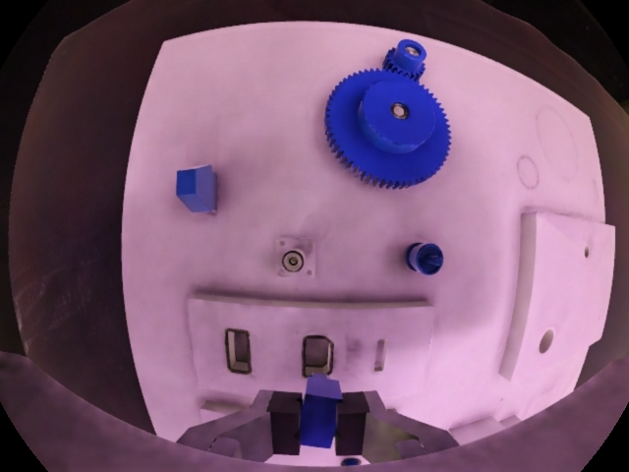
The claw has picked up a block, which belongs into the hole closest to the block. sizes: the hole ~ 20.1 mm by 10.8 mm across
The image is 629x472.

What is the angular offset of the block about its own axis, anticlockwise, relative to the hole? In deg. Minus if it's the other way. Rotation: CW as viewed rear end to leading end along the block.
-7
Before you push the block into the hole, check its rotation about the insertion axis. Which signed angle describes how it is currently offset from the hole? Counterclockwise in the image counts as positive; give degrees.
-7°
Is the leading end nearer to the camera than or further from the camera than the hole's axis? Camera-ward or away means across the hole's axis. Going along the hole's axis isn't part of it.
further
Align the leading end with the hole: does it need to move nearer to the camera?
yes
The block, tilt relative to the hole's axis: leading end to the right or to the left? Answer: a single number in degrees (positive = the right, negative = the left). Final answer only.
1
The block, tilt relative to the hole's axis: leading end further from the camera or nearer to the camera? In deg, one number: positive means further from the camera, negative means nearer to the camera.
10
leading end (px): (318, 390)
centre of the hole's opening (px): (317, 358)
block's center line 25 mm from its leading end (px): (318, 421)
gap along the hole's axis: 13 mm
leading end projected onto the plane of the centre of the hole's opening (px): (317, 374)
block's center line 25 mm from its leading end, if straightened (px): (320, 430)
